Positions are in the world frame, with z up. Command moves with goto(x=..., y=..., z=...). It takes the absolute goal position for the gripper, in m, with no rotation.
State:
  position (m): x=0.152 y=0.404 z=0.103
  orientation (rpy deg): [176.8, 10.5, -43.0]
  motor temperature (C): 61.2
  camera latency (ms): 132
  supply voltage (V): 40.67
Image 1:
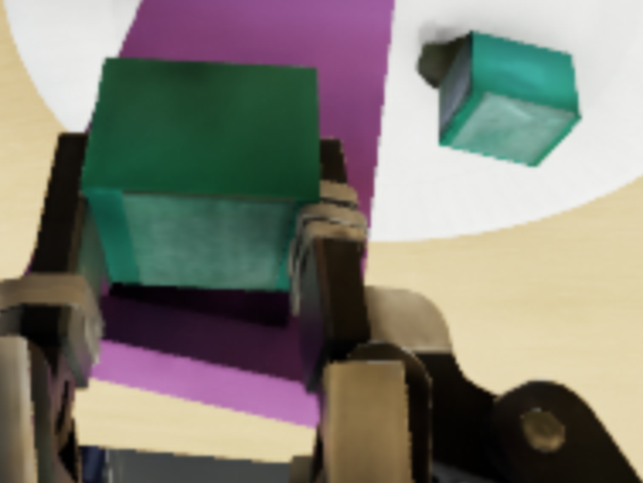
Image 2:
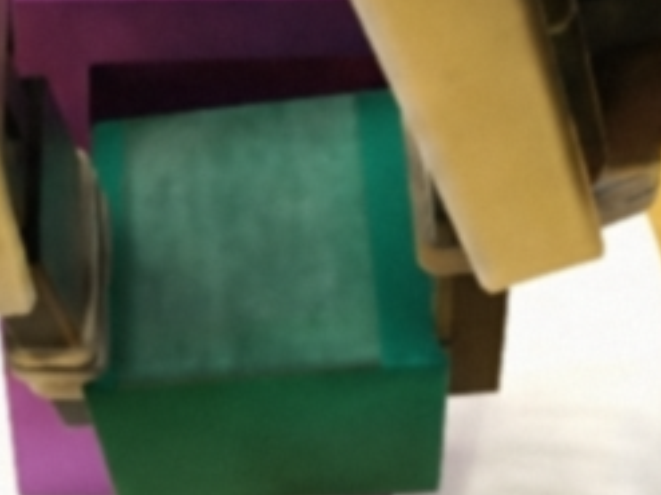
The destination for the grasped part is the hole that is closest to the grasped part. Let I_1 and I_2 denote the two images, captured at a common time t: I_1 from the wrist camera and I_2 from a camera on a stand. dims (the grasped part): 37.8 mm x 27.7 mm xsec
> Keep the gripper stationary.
goto(x=0.152, y=0.404, z=0.103)
